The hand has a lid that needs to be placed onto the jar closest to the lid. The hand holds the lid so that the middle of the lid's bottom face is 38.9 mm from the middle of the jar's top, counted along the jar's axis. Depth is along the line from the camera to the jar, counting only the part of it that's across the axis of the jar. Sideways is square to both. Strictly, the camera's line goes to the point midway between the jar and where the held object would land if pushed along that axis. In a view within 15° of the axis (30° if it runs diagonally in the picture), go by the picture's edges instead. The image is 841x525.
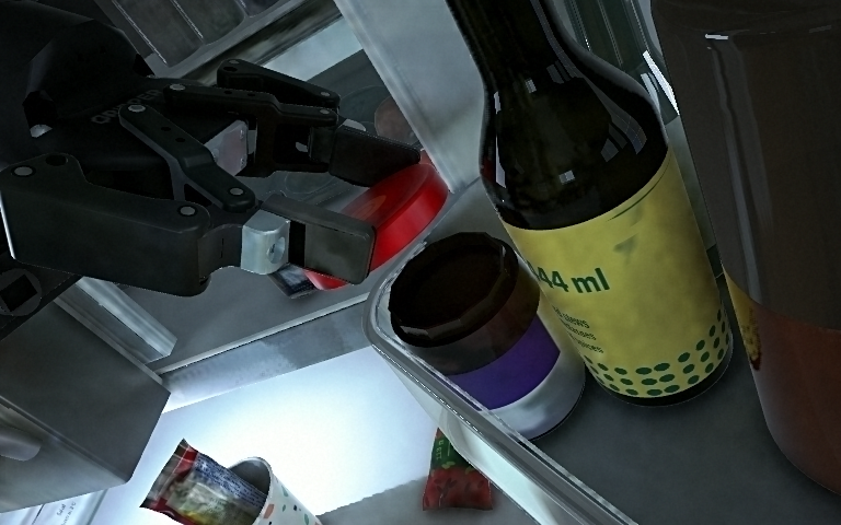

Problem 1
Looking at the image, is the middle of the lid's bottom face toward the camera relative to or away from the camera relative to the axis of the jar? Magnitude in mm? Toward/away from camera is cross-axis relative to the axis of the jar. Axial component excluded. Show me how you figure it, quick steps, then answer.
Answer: Lower end at x=380, y=234, jar at x=443, y=277
Gap along the axis ≈ 38.9 mm
Pushed straight on, it lands at x=427, y=299
Its miss has a component of 8.8 px toward the camera
Scale that way ≈ 1.38 px/mm
Offset = 8.8 / 1.38 = 6.4 mm
Answer: toward, 6.4 mm
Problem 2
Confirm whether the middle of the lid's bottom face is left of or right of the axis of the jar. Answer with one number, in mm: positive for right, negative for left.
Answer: -11.1
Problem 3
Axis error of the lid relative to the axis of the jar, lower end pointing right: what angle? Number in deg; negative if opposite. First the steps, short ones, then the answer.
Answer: Lower end at x=380, y=234
10 mm back along its center line: x=365, y=214
If it were straight, that would be at x=367, y=215
The difference has a component of 1.1 px left
At about 2.63 px/mm, that's 1.1 / 2.63 = 0.4 mm
Its upper end leans asin(0.4 / 10) = 2° that way, so its lower end points right
Answer: 2
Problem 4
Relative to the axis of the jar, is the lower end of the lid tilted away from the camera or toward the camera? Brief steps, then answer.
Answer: Lower end at x=380, y=234
10 mm back along its center line: x=365, y=214
If it were straight, that would be at x=367, y=215
The difference has a component of 2.7 px away from the camera
At about 1.18 px/mm, that's 2.7 / 1.18 = 2.3 mm
Its upper end leans asin(2.3 / 10) = 13° that way, so its lower end points toward the camera
Answer: toward
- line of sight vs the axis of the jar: 54°
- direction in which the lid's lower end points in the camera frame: [0.57, 0.74, 0.35]
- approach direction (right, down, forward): [0.48, 0.68, 0.55]
